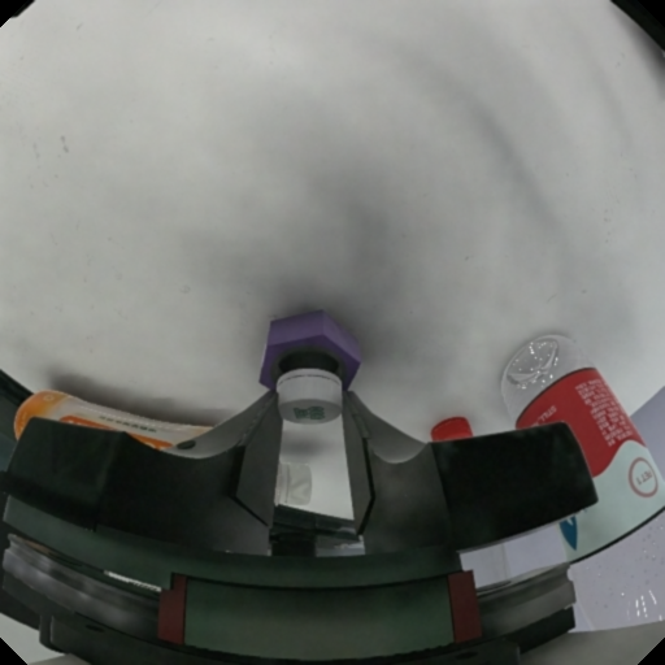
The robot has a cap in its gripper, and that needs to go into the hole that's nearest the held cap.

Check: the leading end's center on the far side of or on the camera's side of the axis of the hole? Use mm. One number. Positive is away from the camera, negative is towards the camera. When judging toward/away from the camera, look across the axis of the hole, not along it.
+3.3
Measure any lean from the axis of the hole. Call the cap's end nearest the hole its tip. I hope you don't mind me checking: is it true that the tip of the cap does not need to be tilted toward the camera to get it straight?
Yes
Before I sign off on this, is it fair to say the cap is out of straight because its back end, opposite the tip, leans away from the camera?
Yes
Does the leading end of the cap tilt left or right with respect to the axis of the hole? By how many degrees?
right, 0.3°
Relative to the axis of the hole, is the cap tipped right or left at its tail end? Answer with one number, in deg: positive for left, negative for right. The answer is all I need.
+0.3
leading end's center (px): (309, 385)
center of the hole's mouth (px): (308, 374)
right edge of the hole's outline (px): (341, 374)
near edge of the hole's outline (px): (308, 349)
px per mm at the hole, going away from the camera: 1.4
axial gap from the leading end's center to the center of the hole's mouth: 4.1 mm
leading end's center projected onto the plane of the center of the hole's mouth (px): (309, 378)
